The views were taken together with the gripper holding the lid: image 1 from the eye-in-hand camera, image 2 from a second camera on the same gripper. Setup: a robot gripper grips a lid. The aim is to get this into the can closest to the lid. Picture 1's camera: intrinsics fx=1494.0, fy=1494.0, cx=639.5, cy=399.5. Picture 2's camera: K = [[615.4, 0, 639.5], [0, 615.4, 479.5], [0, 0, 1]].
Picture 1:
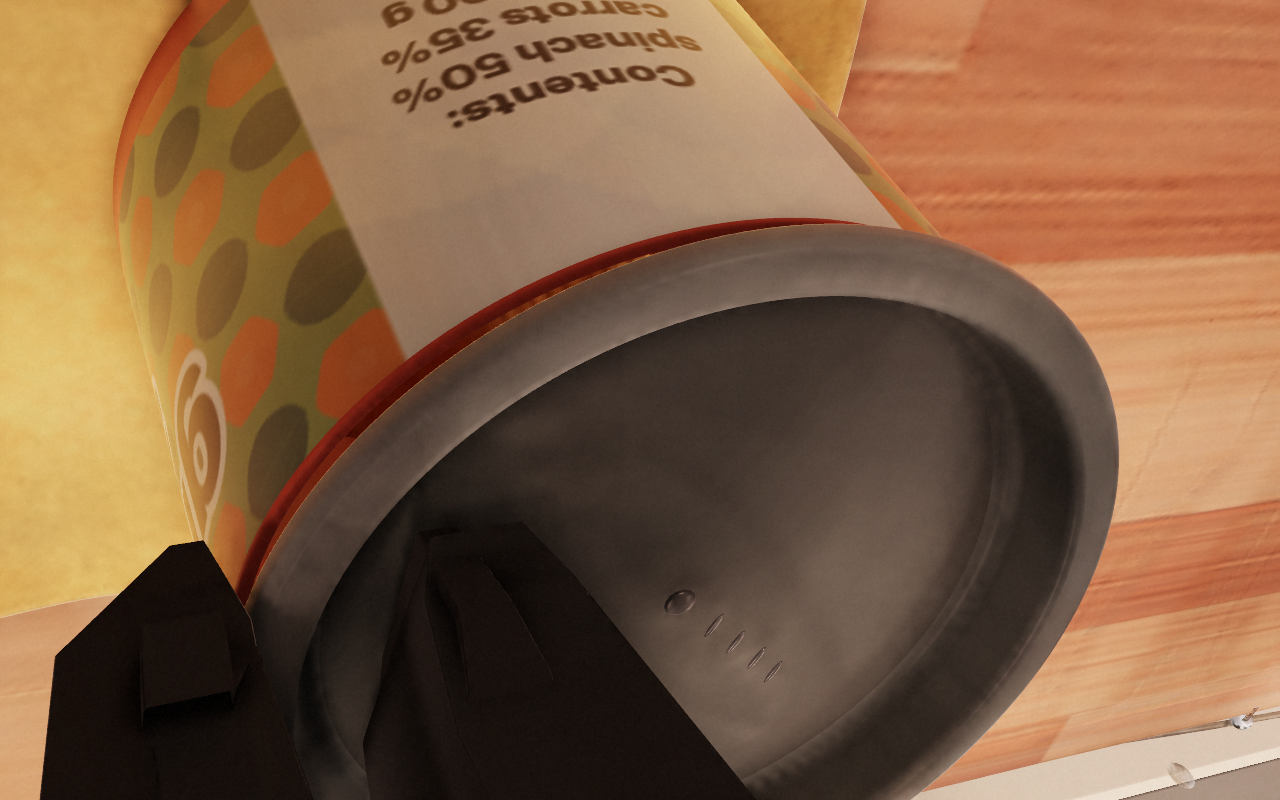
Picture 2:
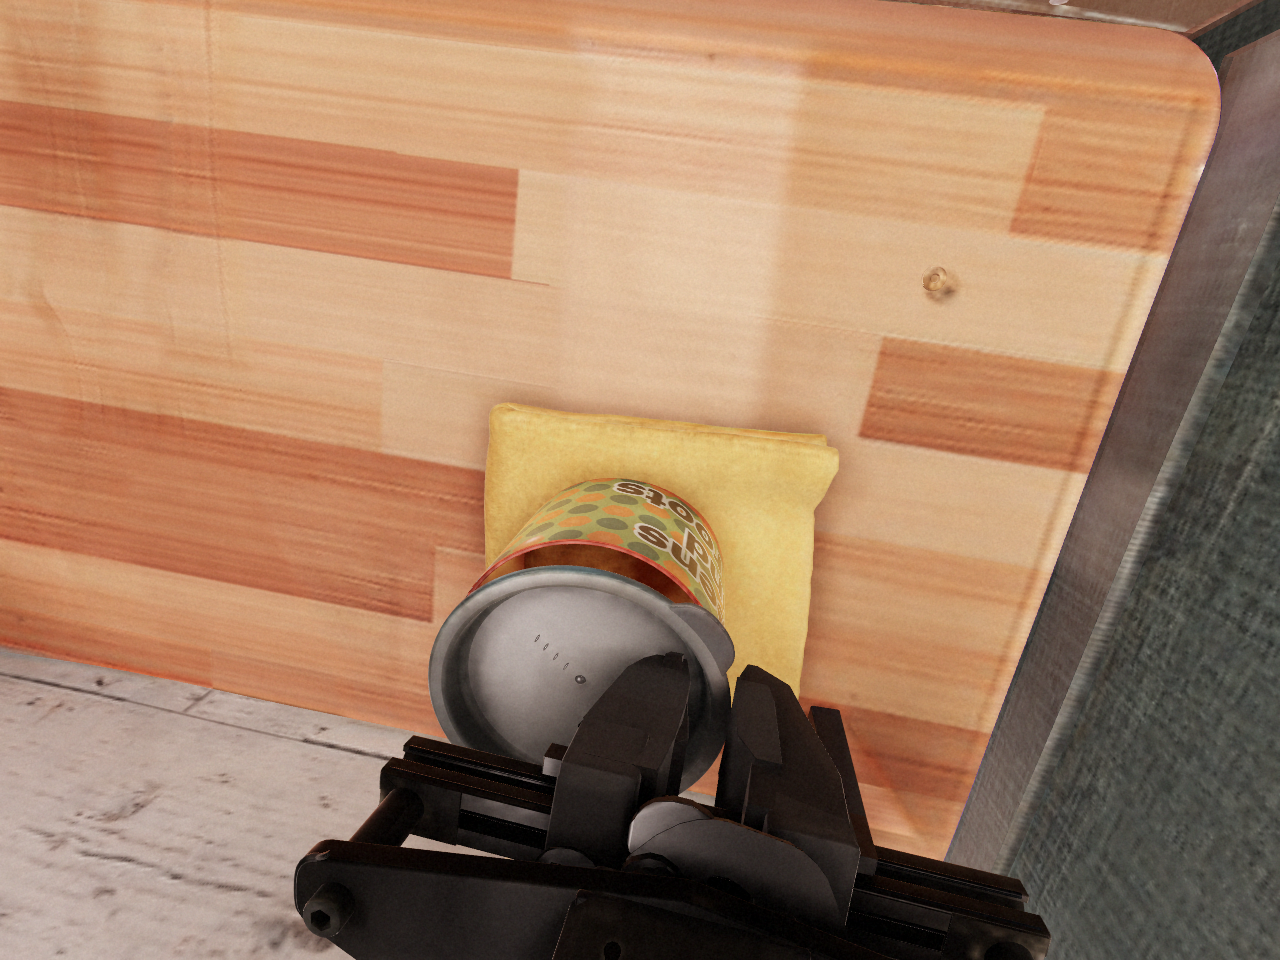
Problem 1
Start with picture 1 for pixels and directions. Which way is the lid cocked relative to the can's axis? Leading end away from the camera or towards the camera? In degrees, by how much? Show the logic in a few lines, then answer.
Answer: If it were straight, the lid would be seen about 56° from end-on
It's seen about 50° from end-on
Its back end leans 56 - 50 = 6° towards the camera, so its leading end points away from the camera
Answer: 6° away
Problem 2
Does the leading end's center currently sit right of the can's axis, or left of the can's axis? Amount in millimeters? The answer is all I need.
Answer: 0.7 mm right
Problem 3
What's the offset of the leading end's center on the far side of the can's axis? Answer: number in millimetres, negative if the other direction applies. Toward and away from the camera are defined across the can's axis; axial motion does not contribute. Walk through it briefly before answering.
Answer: Picture 1: leading end at (676, 586), can at (657, 569)
Picture 2: leading end at (581, 683), can at (584, 668)
Let g be the gap along the axis, d the offset away from picture 1's camera, and s the offset to the right in picture 1
s ≈ 0.7 mm
In picture 1 it looks 1.7 mm out along the axis: 0.82 g + 0.57 d = 1.7
In picture 2 it looks 3.1 mm out along the axis: 0.58 g - 0.59 d + 0.56 s = 3.1
Solving: g = 3.1 mm, d = -1.5 mm
Answer: -1.5
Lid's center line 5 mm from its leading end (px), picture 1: (703, 633)
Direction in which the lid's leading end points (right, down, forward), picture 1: [-0.37, -0.58, 0.72]
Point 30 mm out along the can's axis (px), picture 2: (549, 762)
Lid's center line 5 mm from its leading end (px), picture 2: (577, 698)
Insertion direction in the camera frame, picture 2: [0.13, -0.28, 0.95]
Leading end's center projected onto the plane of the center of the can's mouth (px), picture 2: (584, 674)
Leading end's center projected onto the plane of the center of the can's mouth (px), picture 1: (659, 554)
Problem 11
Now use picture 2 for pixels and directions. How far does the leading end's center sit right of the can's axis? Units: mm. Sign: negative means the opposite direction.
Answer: 0.5
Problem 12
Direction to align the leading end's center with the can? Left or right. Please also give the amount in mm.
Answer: 0.5 mm left
